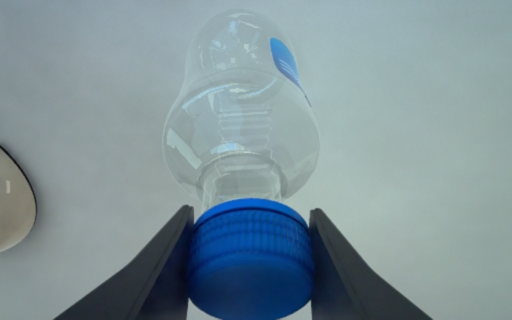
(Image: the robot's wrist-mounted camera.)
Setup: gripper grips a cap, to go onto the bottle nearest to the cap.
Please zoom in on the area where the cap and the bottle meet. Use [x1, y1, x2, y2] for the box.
[140, 70, 370, 300]
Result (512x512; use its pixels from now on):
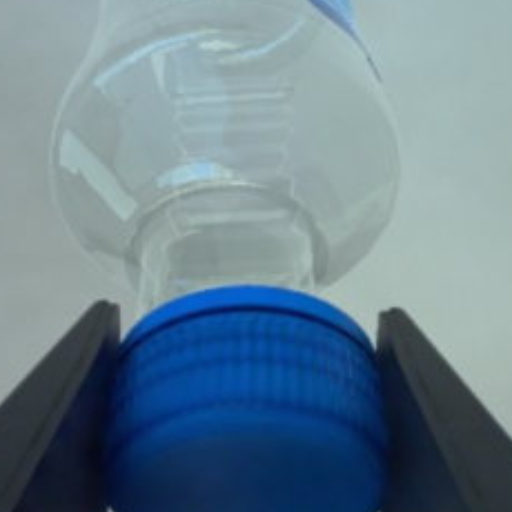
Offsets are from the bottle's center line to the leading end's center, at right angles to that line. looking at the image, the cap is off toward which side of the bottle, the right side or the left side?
the right side
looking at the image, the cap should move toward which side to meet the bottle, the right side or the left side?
the left side
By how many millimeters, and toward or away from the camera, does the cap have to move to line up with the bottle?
9 mm away from the camera.
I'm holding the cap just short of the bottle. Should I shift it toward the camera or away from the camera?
I should shift it away from the camera.
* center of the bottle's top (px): [227, 341]
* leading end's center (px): [246, 374]
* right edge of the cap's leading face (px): [376, 372]
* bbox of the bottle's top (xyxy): [133, 273, 319, 400]
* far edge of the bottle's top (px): [228, 400]
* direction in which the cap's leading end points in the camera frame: [-0.02, -0.65, 0.76]
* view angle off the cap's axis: 53°
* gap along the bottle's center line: 1.4 cm
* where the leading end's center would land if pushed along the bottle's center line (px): [244, 295]
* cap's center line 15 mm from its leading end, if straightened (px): [248, 485]
